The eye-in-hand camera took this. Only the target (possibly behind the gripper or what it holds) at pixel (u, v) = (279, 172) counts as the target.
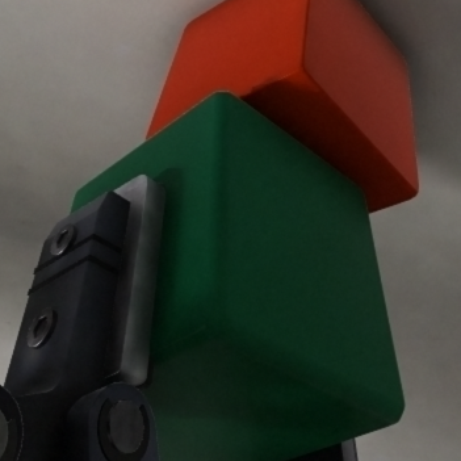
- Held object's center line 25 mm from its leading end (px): (218, 287)
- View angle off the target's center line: 51°
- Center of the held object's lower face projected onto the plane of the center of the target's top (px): (223, 171)
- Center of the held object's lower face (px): (220, 188)
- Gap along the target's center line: 5.1 mm
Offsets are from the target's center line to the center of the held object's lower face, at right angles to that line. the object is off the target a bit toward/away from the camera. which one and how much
away, 3.2 mm
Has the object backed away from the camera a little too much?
Yes
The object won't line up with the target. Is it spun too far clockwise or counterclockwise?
It's spun 4° too far counterclockwise.
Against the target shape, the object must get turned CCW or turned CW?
CW
